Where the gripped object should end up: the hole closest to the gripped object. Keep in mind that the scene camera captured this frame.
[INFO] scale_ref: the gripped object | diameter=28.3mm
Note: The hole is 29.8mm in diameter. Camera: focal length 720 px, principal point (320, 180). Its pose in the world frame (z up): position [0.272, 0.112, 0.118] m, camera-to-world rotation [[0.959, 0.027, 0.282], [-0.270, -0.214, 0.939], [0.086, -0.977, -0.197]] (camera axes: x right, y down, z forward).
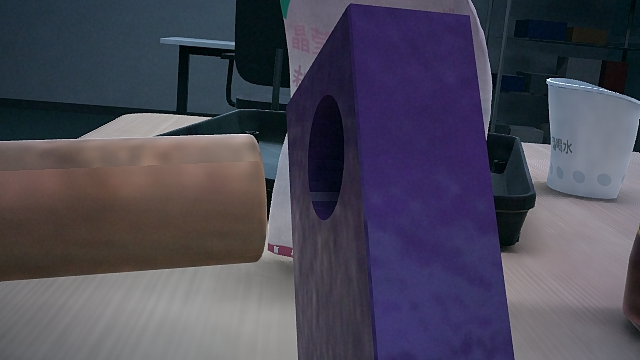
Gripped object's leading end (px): (256, 197)
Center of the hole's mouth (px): (324, 157)
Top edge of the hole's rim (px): (326, 94)
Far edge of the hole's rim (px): (307, 158)
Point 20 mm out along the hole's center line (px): (241, 154)
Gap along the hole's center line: 17.8 mm
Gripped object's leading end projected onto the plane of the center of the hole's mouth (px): (332, 199)
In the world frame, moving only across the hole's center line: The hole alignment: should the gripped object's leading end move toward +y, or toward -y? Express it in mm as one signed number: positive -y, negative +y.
-9.3
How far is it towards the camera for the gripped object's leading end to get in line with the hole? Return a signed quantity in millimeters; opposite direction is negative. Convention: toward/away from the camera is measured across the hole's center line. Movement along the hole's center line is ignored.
-7.5
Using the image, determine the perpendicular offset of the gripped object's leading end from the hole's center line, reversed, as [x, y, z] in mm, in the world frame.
[0.0, 9.3, 8.0]
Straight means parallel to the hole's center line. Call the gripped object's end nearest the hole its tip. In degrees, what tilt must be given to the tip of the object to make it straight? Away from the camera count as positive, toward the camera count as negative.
+2°
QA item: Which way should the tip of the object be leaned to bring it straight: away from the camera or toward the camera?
The tip should be leaned 2° away from the camera.
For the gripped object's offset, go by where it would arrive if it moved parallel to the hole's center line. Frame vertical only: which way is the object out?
Toward the bottom
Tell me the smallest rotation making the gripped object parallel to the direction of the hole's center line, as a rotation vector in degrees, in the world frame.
[0, 4, 1]
